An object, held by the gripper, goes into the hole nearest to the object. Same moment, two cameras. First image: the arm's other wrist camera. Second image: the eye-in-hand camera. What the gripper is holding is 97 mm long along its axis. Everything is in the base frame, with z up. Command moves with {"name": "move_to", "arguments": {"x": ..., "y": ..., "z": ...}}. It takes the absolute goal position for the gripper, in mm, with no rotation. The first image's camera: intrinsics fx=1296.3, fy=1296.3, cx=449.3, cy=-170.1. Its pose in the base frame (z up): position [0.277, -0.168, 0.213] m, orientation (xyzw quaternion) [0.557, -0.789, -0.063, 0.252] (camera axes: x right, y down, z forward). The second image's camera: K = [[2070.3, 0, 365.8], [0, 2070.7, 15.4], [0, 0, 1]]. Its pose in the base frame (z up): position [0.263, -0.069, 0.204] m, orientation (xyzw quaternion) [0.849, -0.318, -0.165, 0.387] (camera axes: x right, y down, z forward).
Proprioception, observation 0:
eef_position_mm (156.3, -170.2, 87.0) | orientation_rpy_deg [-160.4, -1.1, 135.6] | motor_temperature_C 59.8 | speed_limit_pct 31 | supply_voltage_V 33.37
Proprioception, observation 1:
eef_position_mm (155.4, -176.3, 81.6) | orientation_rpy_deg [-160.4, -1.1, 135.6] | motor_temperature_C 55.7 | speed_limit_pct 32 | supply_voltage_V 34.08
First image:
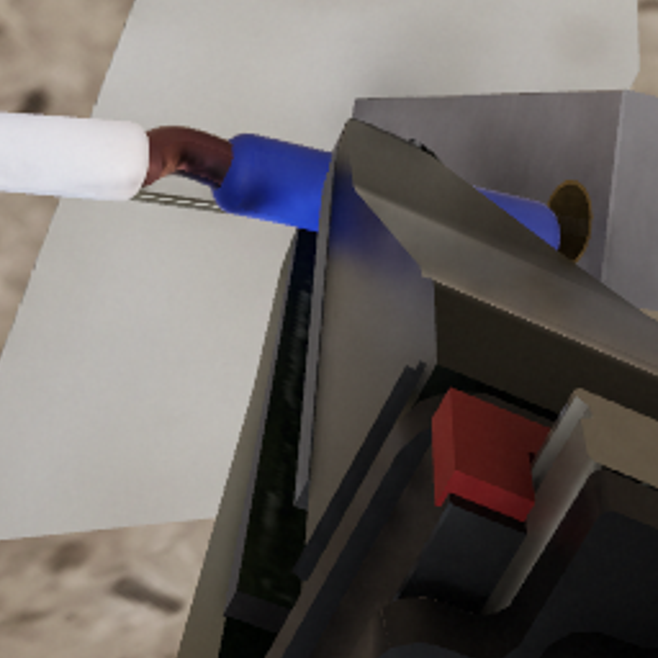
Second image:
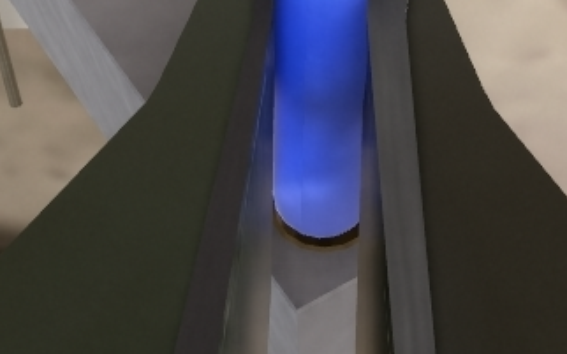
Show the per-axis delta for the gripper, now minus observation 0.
(-0.9, -6.1, -5.4)
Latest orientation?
[-160.4, -1.1, 135.6]
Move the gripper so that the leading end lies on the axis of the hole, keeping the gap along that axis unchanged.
{"name": "move_to", "arguments": {"x": 155.5, "y": -176.4, "z": 77.0}}
